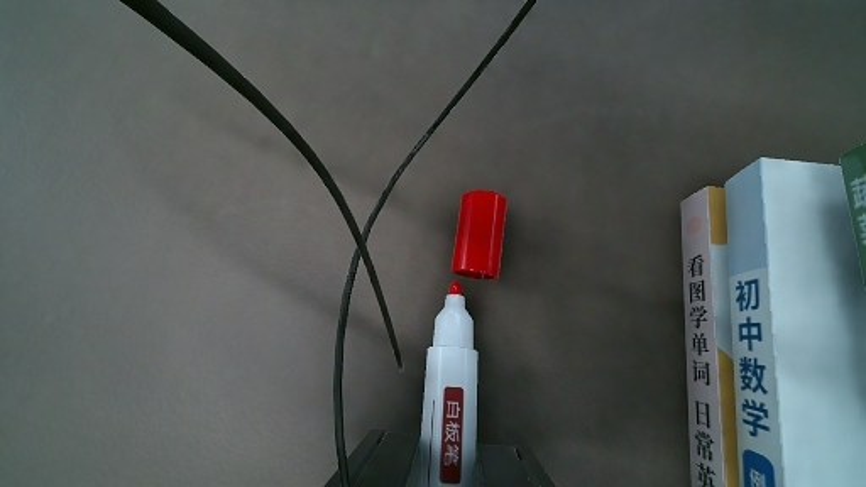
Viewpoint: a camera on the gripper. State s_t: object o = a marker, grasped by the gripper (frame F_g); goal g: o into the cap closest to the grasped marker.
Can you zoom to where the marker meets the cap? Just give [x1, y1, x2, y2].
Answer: [370, 220, 540, 390]
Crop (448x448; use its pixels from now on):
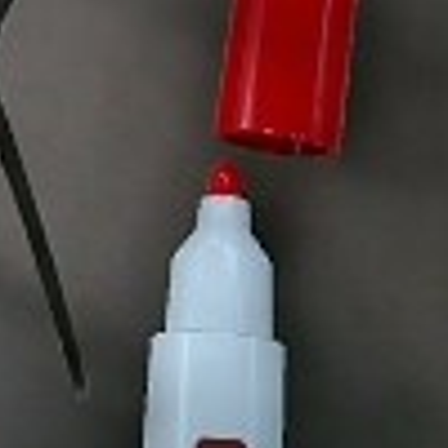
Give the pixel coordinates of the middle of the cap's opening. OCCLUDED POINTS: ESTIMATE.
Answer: (275, 145)
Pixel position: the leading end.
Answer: (226, 160)
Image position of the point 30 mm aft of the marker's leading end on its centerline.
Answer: (215, 390)
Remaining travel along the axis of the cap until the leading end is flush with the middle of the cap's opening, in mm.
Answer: 2 mm
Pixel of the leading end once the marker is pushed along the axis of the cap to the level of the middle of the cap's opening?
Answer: (229, 142)
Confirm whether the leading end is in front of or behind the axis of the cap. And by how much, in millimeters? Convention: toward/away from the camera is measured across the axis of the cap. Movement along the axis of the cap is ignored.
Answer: Can't tell exactly from this view: somewhere between 0 mm and 16 mm behind. I'd look again from closer, or from another side.
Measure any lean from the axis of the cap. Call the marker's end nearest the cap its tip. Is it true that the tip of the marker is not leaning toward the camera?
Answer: Yes
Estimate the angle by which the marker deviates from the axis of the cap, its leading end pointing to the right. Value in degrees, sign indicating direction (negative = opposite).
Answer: -5
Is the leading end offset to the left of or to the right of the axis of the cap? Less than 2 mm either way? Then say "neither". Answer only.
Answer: Left
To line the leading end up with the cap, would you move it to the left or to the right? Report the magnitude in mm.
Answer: Right, 6 mm
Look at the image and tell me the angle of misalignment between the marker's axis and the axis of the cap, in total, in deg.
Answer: 12°
